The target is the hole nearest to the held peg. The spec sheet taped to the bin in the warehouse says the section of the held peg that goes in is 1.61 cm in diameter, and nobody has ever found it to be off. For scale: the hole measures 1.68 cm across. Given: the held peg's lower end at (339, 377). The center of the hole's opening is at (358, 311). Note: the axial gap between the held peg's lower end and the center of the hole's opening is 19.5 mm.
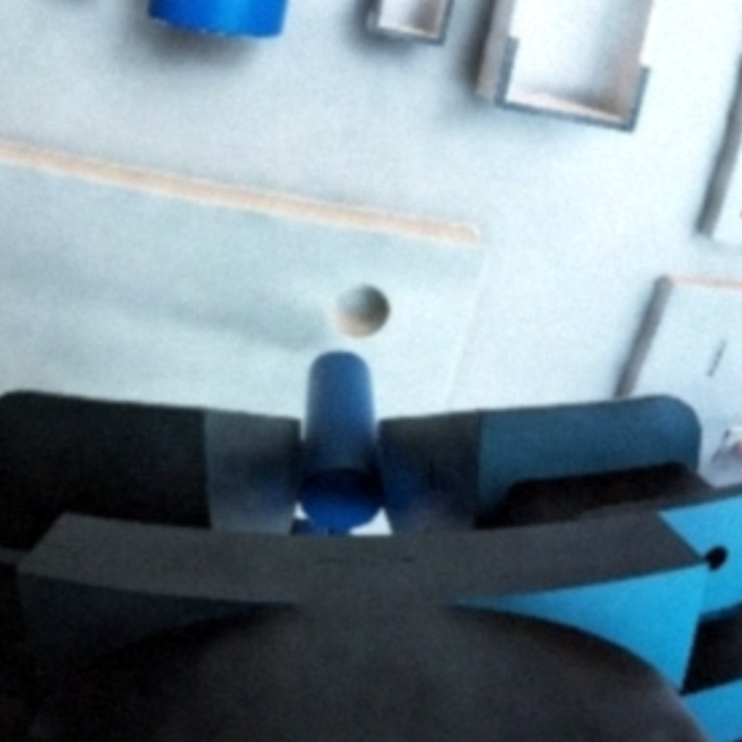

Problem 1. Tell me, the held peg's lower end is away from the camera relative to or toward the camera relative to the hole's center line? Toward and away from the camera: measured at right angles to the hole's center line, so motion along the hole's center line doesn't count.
away
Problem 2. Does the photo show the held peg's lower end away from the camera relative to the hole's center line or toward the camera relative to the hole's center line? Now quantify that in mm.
away, 7.6 mm
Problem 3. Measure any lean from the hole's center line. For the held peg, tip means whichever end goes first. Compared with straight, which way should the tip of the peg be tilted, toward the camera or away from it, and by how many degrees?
Toward the camera, 5°
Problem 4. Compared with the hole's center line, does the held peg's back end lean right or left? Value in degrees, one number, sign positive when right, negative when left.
-2
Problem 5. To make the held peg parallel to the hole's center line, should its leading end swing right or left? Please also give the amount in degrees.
left, 2°
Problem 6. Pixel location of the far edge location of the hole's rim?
(360, 338)
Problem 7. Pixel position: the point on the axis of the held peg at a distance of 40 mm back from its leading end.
(340, 472)
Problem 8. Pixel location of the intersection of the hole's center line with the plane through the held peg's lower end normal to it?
(363, 349)
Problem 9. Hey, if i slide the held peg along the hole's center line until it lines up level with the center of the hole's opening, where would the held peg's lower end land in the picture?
(336, 337)
